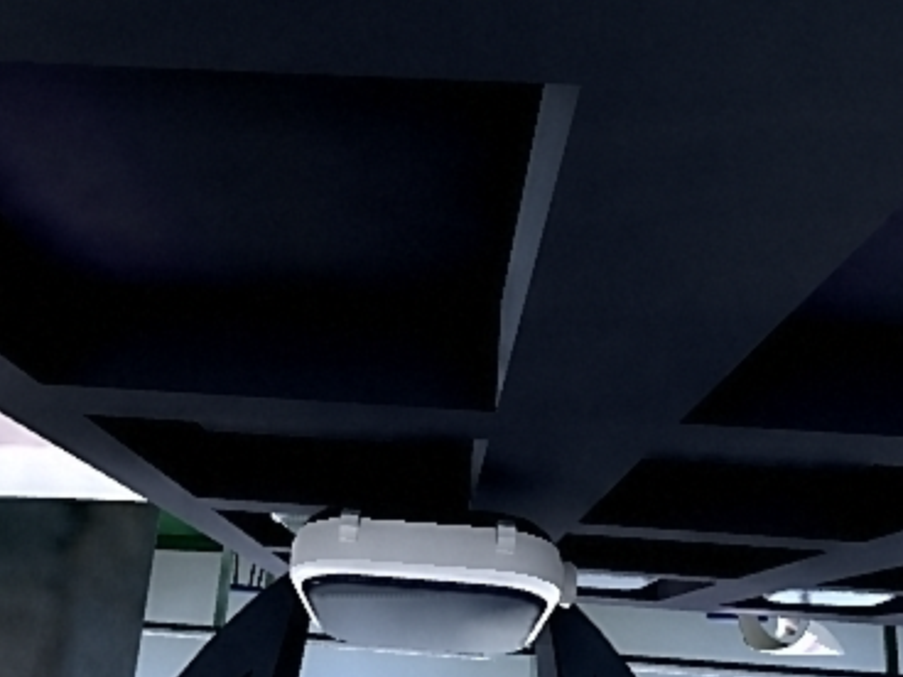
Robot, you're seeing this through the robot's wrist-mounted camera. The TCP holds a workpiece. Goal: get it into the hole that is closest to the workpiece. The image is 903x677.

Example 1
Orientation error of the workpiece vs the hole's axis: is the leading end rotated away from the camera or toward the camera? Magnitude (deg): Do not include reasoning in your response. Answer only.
away, 10 deg
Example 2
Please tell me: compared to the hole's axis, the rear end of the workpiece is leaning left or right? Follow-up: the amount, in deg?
left, 1 deg
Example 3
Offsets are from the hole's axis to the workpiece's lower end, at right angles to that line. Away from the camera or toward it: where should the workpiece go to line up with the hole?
Away from it
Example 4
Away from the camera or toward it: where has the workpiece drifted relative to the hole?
Toward it
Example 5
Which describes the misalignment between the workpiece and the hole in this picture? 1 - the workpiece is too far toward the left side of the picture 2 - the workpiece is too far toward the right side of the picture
2
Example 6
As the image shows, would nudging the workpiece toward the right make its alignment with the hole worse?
Yes
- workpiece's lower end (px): [427, 547]
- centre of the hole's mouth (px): [312, 474]
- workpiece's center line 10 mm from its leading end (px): [423, 611]
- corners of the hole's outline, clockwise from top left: [80, 413], [490, 439], [470, 516], [195, 497]
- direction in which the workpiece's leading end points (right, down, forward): [0.08, -0.91, 0.40]
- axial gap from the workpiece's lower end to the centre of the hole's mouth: 11 mm
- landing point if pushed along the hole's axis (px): [432, 479]
